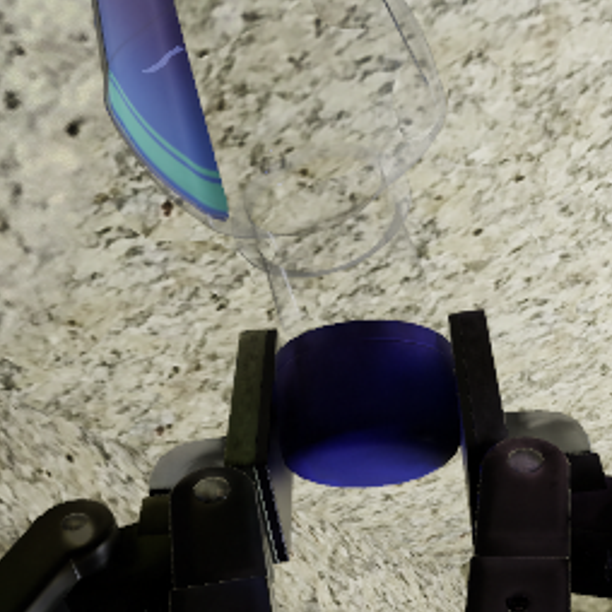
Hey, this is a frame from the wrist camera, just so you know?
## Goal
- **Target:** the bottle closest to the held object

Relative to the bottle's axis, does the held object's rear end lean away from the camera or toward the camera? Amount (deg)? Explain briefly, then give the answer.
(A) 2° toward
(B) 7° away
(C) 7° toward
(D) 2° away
Leading end at [362, 358]
10 mm back along its center line: [367, 413]
If it were straight, that would be at [379, 406]
The difference has a component of 3.9 px away from the camera
At about 3.02 px/mm, that's 3.9 / 3.02 = 1.3 mm
Its rear end leans asin(1.3 / 10) = 7° that way, so its leading end points toward the camera
So: B
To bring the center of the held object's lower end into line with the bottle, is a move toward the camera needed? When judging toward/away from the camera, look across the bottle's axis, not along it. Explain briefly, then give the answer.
Leading end at [362, 358], bottle at [326, 223]
Gap along the axis ≈ 23.6 mm
Pushed straight on, it lands at [327, 255]
Its miss has a component of 31.0 px away from the camera
Scale that way ≈ 3.54 px/mm
Offset = 31.0 / 3.54 = 8.8 mm
So: yes
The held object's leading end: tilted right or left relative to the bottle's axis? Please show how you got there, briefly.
Leading end at [362, 358]
10 mm back along its center line: [367, 413]
If it were straight, that would be at [379, 406]
The difference has a component of 14.2 px left
At about 6.04 px/mm, that's 14.2 / 6.04 = 2.4 mm
Its rear end leans asin(2.4 / 10) = 14° that way, so its leading end points right
So: right
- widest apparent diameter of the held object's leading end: 180 px
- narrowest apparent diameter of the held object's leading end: 75 px
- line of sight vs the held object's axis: 66°
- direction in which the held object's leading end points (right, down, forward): [-0.08, -0.88, 0.46]
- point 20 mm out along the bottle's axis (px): [356, 310]
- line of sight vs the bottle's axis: 50°
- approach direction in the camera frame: [-0.29, -0.76, 0.58]
